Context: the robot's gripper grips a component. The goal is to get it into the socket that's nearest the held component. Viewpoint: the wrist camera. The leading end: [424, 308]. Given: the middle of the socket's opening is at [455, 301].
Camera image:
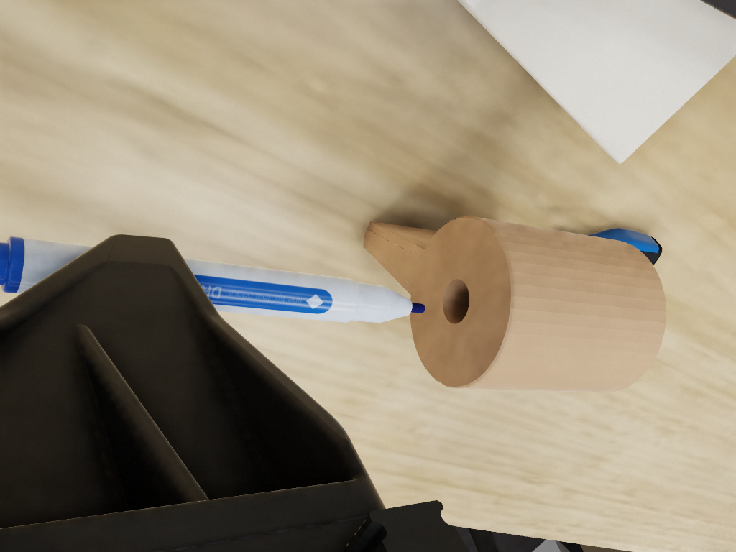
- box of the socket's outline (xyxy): [442, 279, 469, 323]
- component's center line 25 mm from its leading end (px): [336, 299]
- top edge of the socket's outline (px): [457, 279]
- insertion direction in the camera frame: [0.87, 0.09, 0.48]
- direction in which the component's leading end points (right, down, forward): [0.83, 0.11, 0.54]
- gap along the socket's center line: 11.7 mm
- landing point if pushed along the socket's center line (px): [462, 312]
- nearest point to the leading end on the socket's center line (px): [417, 297]
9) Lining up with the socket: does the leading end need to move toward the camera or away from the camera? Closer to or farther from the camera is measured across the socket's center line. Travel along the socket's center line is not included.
away
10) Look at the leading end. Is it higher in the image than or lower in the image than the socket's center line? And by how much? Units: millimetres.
2.6 mm lower
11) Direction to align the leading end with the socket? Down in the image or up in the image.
up
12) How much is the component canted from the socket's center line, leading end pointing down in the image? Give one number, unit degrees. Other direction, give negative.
+1
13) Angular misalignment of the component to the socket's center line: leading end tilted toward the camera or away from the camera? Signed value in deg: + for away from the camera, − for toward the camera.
+4
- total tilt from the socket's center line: 4°
